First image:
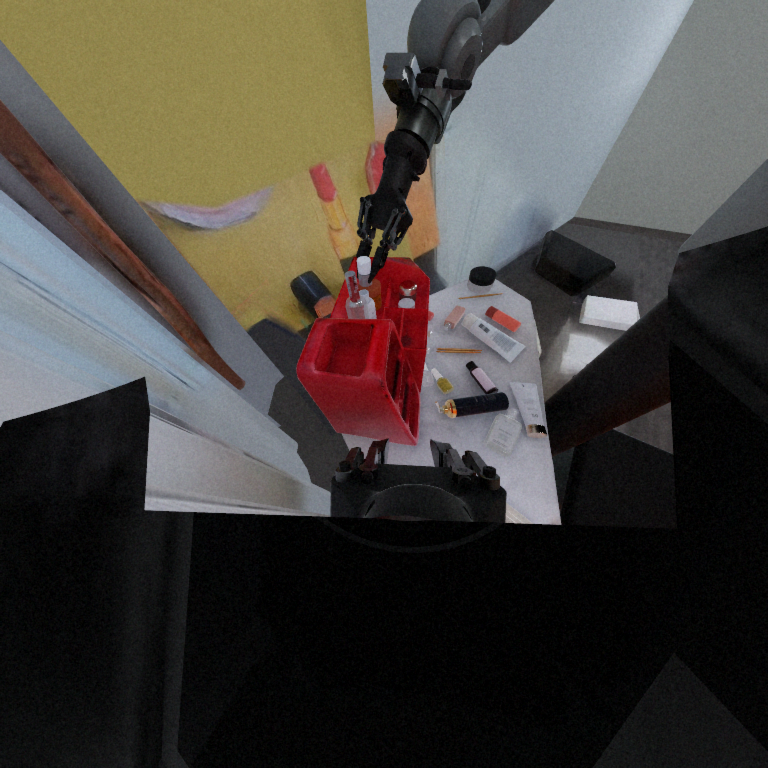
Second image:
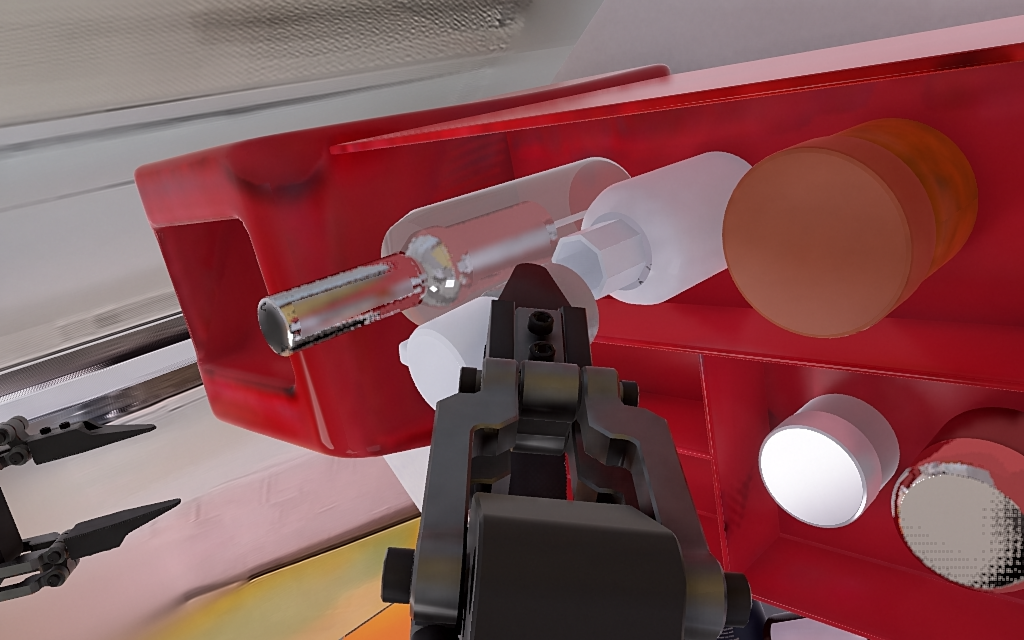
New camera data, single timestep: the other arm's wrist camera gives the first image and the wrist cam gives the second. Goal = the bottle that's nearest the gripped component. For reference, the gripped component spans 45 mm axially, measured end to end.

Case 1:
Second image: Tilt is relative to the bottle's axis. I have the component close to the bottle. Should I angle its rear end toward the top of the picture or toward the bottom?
Top
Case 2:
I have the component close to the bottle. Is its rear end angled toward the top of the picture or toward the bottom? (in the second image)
Bottom
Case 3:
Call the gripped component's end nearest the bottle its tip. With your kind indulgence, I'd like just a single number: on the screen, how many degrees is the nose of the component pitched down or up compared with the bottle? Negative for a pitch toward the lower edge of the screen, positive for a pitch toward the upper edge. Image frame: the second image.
+3°
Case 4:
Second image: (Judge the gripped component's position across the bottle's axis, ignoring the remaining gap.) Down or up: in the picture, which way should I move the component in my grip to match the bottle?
up
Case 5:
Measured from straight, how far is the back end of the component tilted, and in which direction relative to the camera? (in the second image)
2°, away from the camera
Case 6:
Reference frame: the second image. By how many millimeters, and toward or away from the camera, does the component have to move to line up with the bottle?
4.1 mm away from the camera.
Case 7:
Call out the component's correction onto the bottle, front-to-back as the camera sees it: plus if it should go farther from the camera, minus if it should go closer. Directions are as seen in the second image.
+4.1 mm
